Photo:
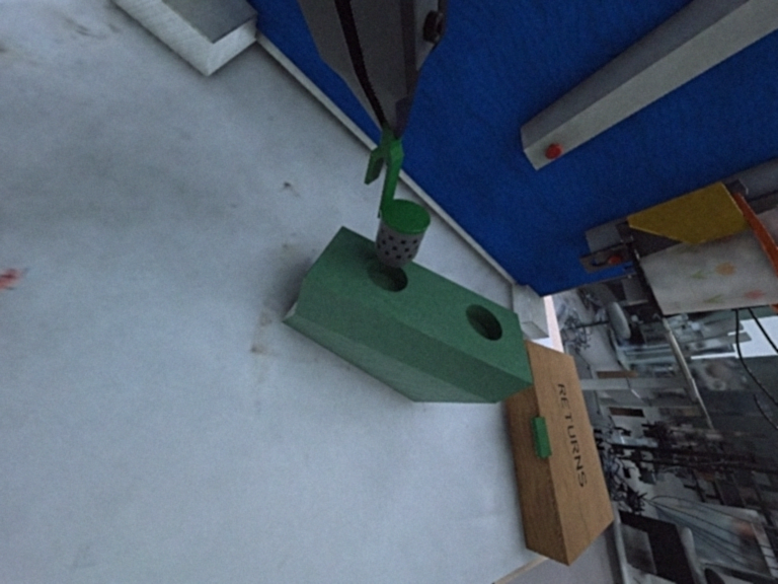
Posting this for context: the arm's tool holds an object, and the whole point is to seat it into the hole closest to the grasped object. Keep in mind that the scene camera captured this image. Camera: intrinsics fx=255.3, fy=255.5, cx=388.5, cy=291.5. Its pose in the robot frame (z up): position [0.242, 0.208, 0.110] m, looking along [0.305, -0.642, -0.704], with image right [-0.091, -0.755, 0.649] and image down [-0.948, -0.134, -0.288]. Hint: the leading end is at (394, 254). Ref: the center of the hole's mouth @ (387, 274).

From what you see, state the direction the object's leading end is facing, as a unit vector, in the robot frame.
[-0.31, -0.43, -0.85]

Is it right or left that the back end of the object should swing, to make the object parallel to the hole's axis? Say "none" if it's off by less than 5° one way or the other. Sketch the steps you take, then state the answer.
Leading end at (394, 254)
50 mm back along its center line: (419, 168)
If it were straight, that would be at (441, 170)
The difference has a component of 19.3 px left
At about 2.36 px/mm, that's 19.3 / 2.36 = 8.2 mm
Its back end leans asin(8.2 / 50) = 9° that way, so its leading end points right
=> Right

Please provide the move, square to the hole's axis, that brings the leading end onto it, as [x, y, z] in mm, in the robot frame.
[-6.0, 2.1, 1.9]

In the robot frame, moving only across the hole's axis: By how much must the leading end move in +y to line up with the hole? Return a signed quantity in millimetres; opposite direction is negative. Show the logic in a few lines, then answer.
Move right ≈ 2.3 mm, along [-0.53, -0.75, 0.39]
Move away from the camera ≈ -6.2 mm, along [0.77, -0.62, -0.15]
y: 2.3 × -0.75 + -6.2 × -0.62 = 2.1 mm
=> 2.1

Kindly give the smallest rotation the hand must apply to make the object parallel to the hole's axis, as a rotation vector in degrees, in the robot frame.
[12, 1, -5]

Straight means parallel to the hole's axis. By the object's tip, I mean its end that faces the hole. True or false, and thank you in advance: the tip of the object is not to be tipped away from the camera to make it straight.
True

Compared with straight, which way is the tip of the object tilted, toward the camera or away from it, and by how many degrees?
Away from the camera, 9°

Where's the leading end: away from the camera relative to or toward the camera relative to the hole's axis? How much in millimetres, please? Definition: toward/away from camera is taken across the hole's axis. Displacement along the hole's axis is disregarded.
Away, 6.2 mm

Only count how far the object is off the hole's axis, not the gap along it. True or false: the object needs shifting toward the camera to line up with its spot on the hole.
True

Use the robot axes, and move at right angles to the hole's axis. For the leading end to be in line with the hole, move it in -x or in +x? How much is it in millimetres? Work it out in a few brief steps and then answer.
Move right ≈ 2.3 mm, along [-0.53, -0.75, 0.39]
Move away from the camera ≈ -6.2 mm, along [0.77, -0.62, -0.15]
x: 2.3 × -0.53 + -6.2 × 0.77 = -6.0 mm
=> -x, 6.0 mm
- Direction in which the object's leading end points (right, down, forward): [-0.19, 0.60, 0.78]
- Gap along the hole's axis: 9.8 mm
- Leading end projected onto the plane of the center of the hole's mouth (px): (387, 266)
